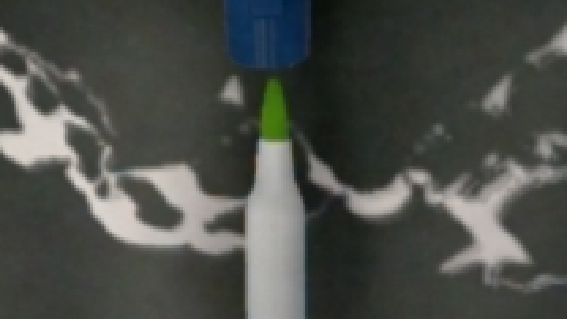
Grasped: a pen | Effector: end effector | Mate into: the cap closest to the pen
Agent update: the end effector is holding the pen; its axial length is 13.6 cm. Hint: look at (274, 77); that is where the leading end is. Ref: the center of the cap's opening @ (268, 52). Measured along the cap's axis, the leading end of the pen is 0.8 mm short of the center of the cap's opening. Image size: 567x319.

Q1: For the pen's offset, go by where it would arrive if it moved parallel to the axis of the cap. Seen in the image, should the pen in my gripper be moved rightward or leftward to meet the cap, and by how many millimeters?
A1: Leftward, 0.6 mm
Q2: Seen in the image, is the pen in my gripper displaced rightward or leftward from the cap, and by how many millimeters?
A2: Rightward, 0.6 mm
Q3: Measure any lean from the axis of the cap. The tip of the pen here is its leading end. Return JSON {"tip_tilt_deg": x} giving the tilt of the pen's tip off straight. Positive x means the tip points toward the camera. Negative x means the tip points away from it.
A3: {"tip_tilt_deg": -16}
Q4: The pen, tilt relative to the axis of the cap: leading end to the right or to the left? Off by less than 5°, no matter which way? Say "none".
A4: none
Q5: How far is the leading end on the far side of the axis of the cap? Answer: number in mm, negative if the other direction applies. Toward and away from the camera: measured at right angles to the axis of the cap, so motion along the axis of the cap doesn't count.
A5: -6.3
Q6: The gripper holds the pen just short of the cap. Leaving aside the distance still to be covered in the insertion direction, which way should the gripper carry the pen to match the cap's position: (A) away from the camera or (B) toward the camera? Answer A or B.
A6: A
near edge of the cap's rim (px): (268, 67)
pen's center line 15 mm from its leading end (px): (275, 193)
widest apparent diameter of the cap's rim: 70 px
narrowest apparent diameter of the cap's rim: 28 px
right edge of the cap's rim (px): (303, 51)
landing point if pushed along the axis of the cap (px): (273, 72)
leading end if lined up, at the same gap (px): (268, 58)
